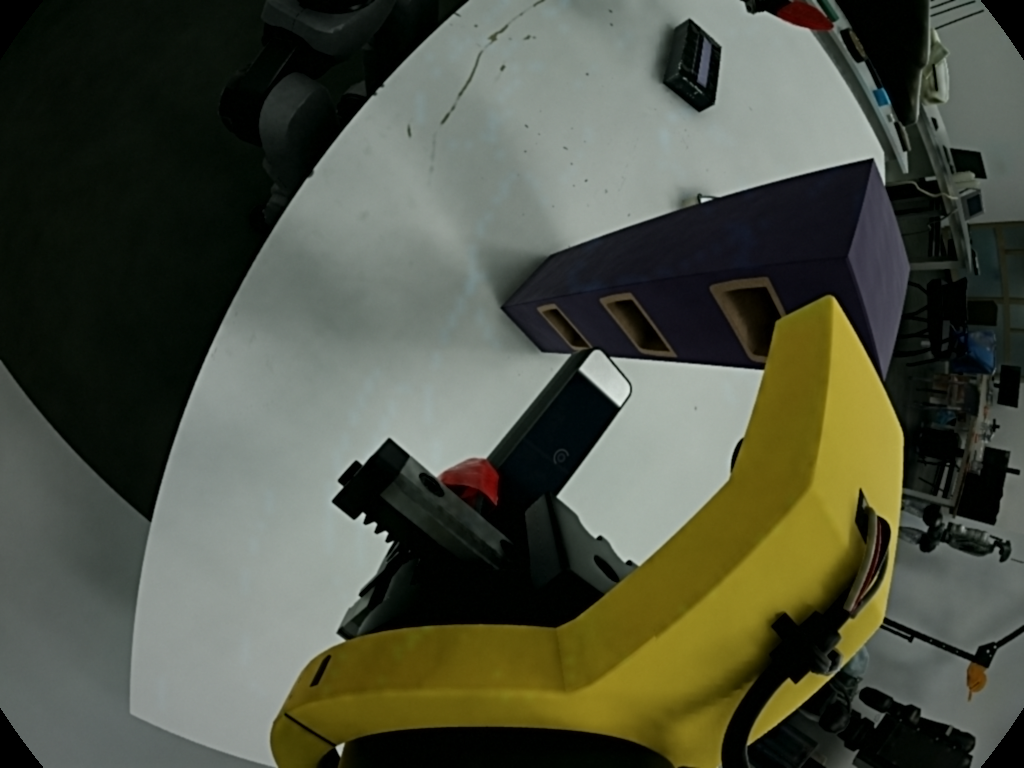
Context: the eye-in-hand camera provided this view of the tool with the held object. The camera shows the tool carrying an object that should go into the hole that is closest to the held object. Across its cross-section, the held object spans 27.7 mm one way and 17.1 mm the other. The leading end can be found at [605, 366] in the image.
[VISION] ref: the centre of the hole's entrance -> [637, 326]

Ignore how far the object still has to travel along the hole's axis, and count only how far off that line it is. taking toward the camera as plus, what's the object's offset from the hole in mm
-2.1 mm
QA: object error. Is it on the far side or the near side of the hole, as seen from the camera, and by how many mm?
Far side, 2.1 mm
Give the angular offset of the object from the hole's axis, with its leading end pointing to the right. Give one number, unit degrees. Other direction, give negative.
-1
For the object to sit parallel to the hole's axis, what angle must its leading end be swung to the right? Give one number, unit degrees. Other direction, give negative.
1
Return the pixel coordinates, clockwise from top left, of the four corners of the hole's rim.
[603, 302], [631, 299], [670, 351], [641, 350]
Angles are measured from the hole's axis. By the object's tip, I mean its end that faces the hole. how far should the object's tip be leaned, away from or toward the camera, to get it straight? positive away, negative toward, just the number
-5°
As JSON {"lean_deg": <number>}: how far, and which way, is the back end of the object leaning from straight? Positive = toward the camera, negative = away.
{"lean_deg": 5}
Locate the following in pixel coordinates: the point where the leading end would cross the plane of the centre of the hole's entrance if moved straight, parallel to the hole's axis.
[635, 328]
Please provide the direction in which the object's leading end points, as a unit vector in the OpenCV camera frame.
[0.62, -0.73, 0.28]
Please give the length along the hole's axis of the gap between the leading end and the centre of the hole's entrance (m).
0.0237
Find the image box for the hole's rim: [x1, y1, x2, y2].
[603, 299, 670, 351]
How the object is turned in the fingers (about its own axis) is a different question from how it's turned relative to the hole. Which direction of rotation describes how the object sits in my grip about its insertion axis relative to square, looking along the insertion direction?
Clockwise
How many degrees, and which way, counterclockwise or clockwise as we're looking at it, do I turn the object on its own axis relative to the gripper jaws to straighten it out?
10 degrees counterclockwise
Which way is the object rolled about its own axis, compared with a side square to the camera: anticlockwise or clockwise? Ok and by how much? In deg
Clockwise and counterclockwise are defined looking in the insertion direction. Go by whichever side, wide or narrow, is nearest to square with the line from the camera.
26° clockwise
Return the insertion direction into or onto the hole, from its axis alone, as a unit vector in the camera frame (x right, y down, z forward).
[0.64, -0.74, 0.18]
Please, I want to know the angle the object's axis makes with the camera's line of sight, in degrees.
64
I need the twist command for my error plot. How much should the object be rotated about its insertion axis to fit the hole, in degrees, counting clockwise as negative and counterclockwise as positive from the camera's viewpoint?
-4°
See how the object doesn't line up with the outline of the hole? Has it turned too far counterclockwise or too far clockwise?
counterclockwise
